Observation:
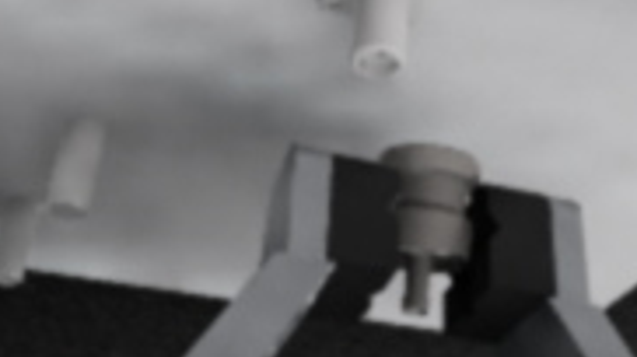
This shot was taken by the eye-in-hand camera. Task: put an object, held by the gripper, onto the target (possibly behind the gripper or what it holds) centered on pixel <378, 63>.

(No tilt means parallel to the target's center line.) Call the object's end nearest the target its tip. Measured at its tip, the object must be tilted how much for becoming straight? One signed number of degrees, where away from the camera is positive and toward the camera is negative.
+12°

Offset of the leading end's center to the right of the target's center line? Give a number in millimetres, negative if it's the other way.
8.2

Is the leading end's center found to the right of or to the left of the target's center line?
right

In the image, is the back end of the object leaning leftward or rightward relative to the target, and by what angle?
Leftward, 4°

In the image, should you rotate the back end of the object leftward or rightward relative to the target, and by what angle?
Rightward, 4°

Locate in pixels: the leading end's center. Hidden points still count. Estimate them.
(430, 160)

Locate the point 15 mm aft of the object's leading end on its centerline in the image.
(419, 262)

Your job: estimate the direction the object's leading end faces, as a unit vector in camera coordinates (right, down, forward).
[0.09, -0.94, 0.33]

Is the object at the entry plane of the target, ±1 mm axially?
no

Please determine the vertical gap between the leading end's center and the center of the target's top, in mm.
17.1 mm

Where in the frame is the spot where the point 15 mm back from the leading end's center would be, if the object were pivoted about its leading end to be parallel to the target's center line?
(428, 255)

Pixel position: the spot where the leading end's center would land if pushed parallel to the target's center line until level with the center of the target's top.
(431, 65)

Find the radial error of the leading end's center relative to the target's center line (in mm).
8.2 mm
